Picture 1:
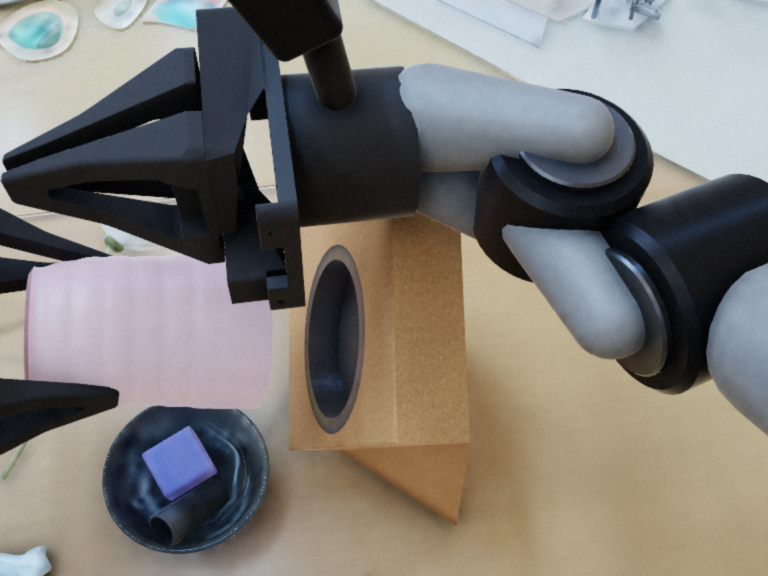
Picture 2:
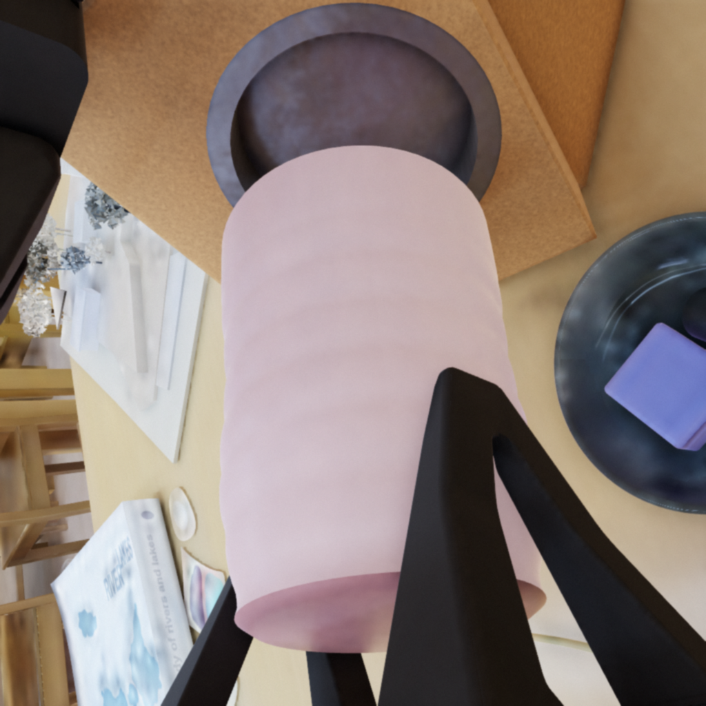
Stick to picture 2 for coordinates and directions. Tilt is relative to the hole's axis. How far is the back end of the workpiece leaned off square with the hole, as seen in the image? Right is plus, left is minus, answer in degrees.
3°
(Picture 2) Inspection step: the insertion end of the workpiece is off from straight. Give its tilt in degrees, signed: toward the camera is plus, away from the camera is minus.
2°
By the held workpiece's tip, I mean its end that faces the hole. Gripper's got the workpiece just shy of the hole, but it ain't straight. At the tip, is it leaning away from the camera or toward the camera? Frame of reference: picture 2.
Toward
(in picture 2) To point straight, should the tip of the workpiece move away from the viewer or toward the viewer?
away
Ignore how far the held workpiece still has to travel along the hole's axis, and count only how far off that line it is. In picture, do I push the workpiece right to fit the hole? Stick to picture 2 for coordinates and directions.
No
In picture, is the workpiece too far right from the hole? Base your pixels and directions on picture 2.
Yes
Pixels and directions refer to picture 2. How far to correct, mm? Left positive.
1 mm
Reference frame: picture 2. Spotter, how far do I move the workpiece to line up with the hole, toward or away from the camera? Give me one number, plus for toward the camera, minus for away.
+9 mm
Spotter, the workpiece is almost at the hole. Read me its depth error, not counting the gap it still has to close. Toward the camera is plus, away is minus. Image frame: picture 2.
-9 mm
